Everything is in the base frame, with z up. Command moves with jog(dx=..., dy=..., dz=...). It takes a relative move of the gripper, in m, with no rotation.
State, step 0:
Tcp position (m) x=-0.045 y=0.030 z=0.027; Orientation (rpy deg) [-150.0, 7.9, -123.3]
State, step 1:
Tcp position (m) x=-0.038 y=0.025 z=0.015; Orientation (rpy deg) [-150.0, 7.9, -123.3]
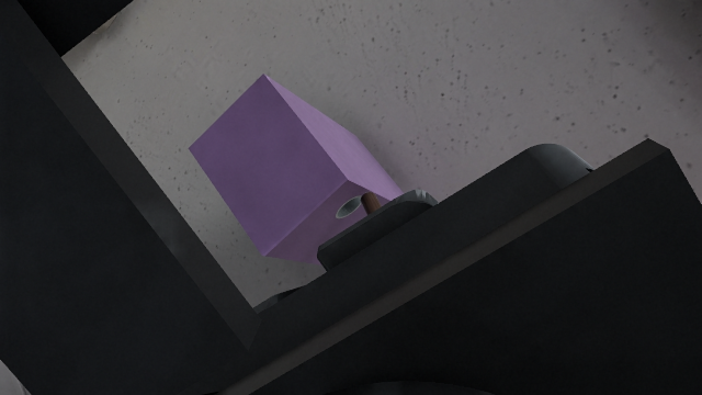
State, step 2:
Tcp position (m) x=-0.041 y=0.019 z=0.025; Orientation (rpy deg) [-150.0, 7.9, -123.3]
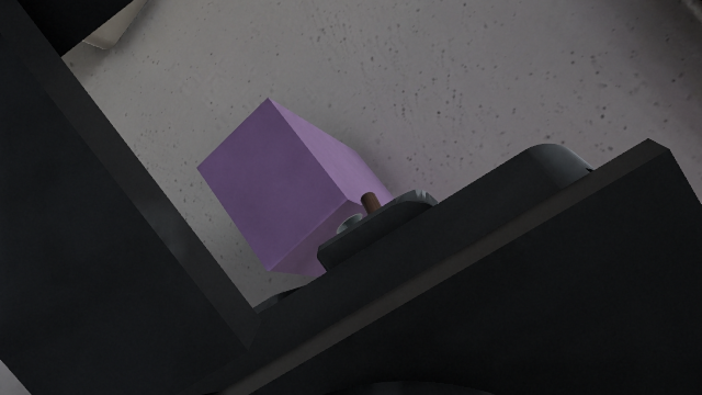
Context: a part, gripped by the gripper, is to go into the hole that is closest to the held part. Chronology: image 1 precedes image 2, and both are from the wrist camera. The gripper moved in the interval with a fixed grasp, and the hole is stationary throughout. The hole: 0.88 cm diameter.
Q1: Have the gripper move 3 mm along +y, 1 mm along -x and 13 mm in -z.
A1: jog(dx=-0.001, dy=0.003, dz=-0.013)
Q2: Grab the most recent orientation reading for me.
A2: [-150.0, 7.9, -123.3]
